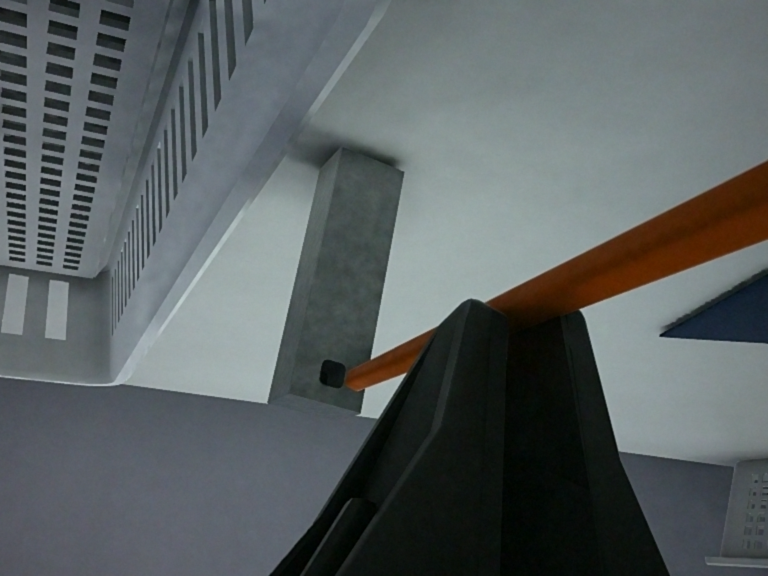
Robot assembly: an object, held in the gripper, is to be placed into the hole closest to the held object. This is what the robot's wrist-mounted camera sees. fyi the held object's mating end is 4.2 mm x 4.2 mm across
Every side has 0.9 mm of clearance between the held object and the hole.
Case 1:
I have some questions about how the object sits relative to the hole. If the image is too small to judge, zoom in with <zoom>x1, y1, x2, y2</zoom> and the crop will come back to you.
<zoom>270, 310, 420, 460</zoom>
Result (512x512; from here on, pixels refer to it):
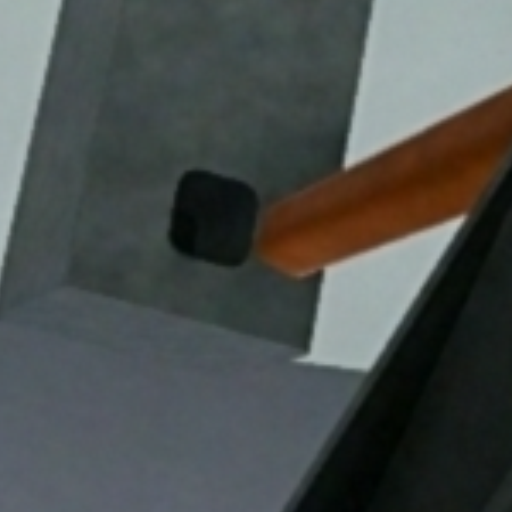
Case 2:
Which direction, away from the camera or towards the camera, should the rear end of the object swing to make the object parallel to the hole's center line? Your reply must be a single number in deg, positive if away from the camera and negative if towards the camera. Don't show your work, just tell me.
-1
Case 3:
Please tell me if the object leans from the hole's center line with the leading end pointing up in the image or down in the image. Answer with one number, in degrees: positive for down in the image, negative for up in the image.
1
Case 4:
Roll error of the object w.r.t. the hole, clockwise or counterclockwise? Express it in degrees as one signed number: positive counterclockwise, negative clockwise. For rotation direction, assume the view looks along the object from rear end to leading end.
-14
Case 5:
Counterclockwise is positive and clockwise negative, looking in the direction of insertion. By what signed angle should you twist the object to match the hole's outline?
+14°
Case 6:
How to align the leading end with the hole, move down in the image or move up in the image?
up
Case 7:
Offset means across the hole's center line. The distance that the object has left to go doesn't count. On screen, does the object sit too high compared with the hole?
No
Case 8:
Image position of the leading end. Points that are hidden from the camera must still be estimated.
[285, 241]
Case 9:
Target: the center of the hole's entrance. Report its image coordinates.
[213, 218]
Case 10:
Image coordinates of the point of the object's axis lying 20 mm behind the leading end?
[429, 178]
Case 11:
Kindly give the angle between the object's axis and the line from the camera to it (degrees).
27°
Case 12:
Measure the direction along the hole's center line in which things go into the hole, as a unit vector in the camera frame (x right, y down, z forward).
[-0.44, 0.26, 0.86]
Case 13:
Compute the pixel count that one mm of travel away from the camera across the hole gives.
13.5
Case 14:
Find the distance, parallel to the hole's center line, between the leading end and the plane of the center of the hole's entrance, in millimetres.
13.3 mm
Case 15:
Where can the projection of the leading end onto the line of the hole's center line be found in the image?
[293, 183]
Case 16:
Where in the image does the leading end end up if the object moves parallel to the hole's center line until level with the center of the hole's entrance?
[205, 272]
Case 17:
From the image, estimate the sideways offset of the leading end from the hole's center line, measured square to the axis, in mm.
3.8 mm
